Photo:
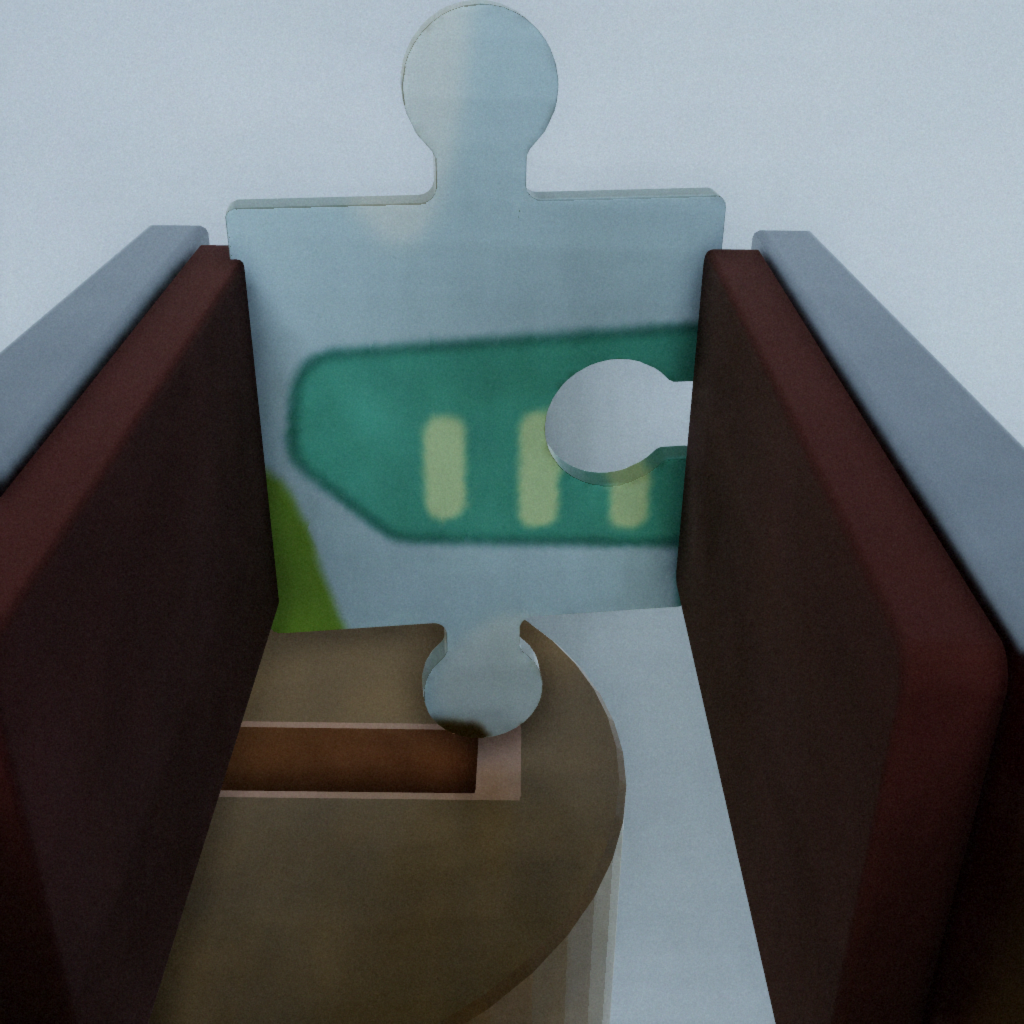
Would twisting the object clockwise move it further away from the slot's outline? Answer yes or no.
No

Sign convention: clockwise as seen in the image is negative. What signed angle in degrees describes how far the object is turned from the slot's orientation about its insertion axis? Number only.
8

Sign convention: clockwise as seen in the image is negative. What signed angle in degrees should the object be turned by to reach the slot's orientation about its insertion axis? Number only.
-8

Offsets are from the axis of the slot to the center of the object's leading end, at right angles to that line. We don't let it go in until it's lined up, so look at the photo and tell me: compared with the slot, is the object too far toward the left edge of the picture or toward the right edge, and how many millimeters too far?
Toward the right edge, 17 mm

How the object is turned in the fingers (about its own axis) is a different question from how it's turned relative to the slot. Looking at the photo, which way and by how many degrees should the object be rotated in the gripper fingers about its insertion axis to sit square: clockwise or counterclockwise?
clockwise, 7°
